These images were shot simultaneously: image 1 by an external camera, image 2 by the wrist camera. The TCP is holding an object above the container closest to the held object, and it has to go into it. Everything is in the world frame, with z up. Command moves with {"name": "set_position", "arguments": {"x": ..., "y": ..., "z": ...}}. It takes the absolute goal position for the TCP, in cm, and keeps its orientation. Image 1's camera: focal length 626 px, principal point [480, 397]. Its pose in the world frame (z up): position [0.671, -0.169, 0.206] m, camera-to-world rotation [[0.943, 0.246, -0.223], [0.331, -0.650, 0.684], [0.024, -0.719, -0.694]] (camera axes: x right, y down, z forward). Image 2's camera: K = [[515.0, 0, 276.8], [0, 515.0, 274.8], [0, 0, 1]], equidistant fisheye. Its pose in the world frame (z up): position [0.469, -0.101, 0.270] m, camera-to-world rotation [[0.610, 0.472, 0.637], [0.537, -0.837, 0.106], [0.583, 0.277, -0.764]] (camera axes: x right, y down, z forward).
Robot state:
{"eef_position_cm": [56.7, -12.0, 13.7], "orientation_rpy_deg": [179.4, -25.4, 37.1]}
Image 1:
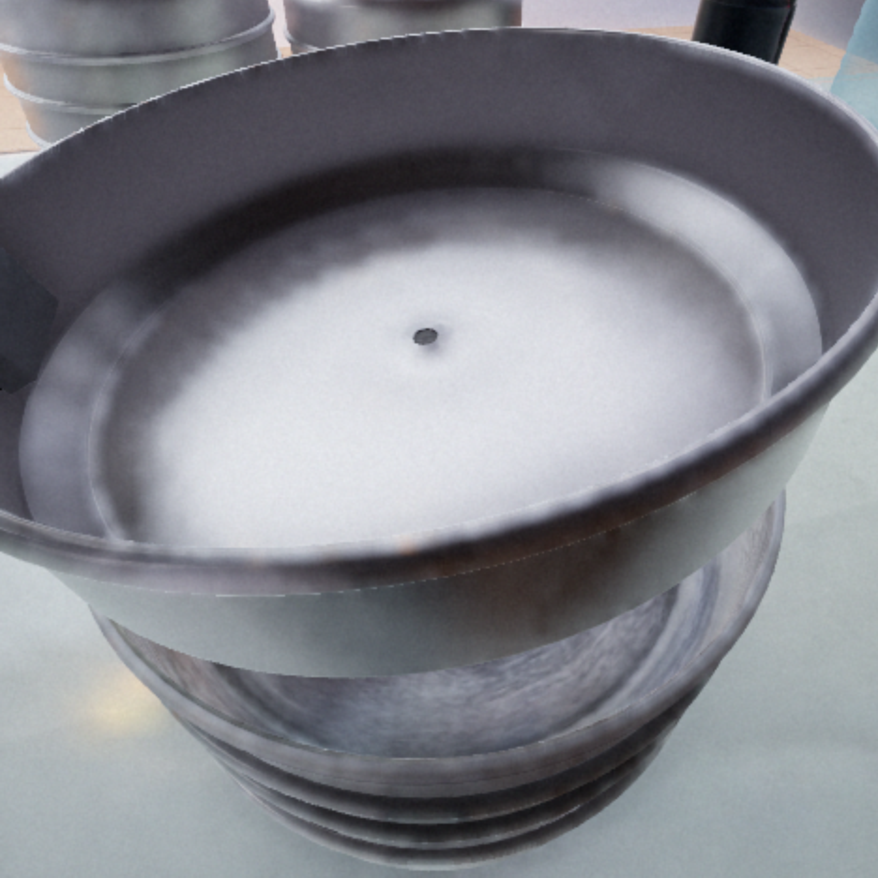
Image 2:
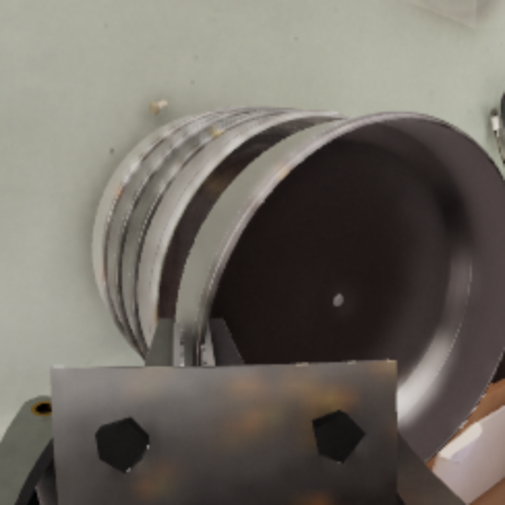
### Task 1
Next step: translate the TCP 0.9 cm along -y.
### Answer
{"name": "set_position", "arguments": {"x": 56.7, "y": -12.9, "z": 13.7}}
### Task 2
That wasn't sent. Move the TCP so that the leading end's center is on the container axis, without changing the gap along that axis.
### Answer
{"name": "set_position", "arguments": {"x": 56.9, "y": -11.9, "z": 13.7}}
